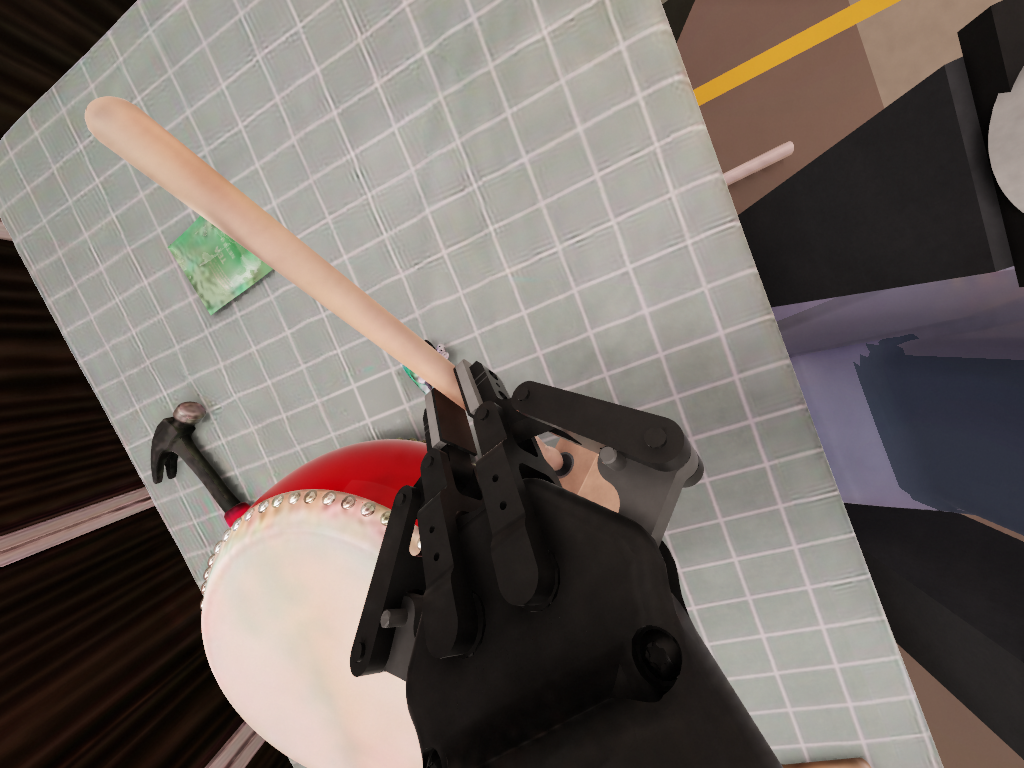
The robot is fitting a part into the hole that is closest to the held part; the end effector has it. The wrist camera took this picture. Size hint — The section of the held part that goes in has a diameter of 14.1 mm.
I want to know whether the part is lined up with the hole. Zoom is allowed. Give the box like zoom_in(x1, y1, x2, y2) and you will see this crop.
zoom_in(520, 410, 620, 510)
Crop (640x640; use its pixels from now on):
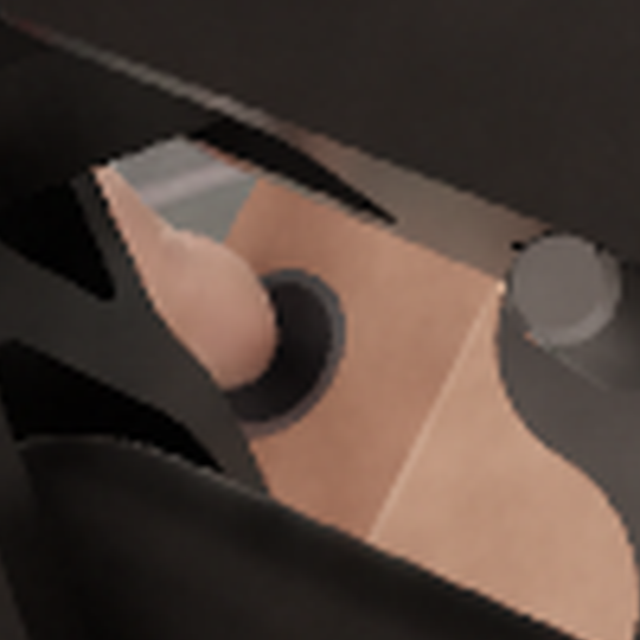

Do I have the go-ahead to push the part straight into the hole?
No. Move the part 1.2 mm toward the top of the picture. Then guide it straight in.

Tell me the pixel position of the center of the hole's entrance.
(268, 352)

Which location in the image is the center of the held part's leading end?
(254, 356)

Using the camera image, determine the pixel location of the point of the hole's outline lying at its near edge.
(314, 386)

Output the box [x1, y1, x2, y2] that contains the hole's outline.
[207, 283, 331, 423]

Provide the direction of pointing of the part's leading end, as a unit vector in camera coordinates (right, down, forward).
[0.66, 0.58, 0.48]

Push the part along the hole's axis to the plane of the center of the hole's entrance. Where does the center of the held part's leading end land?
(263, 362)

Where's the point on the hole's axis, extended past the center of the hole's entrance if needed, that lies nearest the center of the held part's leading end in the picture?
(259, 345)
